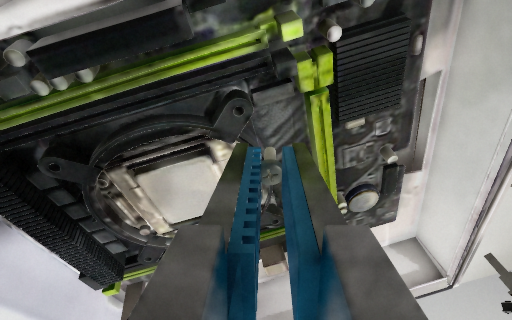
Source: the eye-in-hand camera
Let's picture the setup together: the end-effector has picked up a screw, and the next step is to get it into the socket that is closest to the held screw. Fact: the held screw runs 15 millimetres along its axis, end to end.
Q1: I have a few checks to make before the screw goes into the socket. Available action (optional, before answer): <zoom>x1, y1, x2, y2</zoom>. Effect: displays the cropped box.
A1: <zoom>190, 70, 330, 210</zoom>
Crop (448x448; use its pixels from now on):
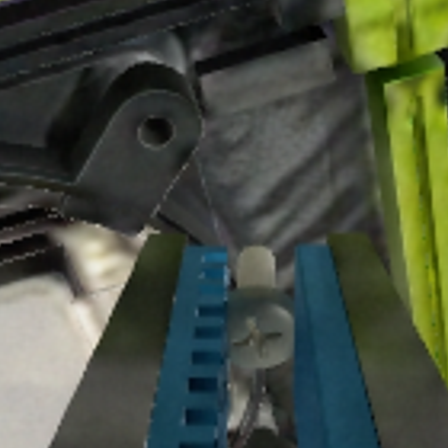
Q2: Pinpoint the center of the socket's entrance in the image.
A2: (156, 132)
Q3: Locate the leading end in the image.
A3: (256, 259)
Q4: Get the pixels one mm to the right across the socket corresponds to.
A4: 8.0
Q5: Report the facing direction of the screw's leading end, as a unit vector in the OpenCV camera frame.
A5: [0.04, -0.51, 0.86]
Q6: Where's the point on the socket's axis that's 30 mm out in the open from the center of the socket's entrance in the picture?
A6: (194, 286)
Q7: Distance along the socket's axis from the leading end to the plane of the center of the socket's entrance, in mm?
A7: 24.2 mm
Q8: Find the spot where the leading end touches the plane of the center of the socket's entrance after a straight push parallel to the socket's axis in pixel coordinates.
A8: (216, 141)
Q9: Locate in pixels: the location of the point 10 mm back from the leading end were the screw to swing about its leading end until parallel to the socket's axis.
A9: (277, 321)
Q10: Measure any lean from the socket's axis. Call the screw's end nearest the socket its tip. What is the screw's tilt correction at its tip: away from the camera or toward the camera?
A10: The tip needs 12.5° toward the camera.
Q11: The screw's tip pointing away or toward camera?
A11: away
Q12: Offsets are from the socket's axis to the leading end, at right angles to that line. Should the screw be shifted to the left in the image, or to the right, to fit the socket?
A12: It should be shifted to the left.
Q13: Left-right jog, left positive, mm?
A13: 7.0 mm
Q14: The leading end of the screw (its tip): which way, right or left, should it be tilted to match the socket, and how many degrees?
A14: Left, 9.3°
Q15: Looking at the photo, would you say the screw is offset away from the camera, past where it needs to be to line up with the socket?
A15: Yes
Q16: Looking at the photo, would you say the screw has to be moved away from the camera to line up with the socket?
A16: No
